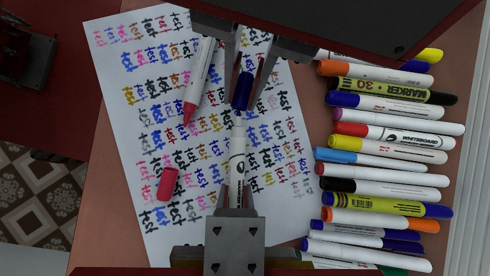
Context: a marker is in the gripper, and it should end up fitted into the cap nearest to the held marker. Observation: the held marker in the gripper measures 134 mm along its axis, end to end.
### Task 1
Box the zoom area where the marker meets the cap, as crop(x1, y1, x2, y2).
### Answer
crop(190, 60, 290, 160)
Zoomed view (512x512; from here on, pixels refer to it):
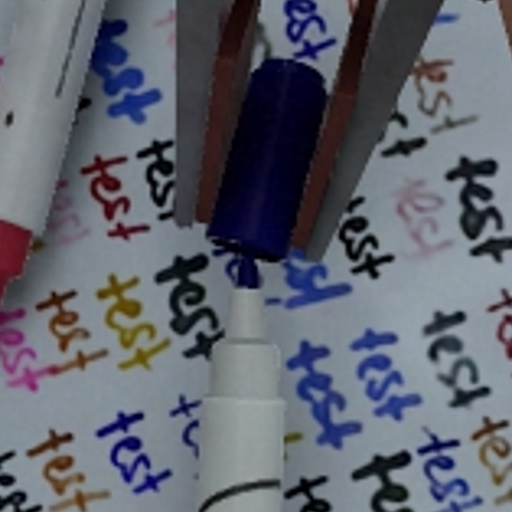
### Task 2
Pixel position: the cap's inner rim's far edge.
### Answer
(244, 256)
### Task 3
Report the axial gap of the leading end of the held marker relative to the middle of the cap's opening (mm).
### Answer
0
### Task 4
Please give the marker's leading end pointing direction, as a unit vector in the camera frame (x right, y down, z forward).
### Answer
[0.04, -1.00, -0.04]
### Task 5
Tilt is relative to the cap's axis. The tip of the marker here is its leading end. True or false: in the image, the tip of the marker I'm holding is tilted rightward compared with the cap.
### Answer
False
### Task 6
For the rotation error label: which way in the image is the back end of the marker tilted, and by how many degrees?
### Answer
Right, 13°
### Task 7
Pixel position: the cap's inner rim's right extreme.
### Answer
(280, 260)
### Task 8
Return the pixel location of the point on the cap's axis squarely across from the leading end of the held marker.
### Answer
(245, 252)
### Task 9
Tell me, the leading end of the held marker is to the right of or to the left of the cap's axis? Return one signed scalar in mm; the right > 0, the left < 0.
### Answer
1
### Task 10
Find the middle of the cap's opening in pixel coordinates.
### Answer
(245, 250)
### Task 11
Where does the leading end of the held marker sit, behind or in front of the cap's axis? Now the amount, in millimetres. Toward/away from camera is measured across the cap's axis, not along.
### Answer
Unclear from this view: probably between 15 mm in front and 2 mm behind. A closer look or another angle would help.
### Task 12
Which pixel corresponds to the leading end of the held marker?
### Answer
(248, 252)
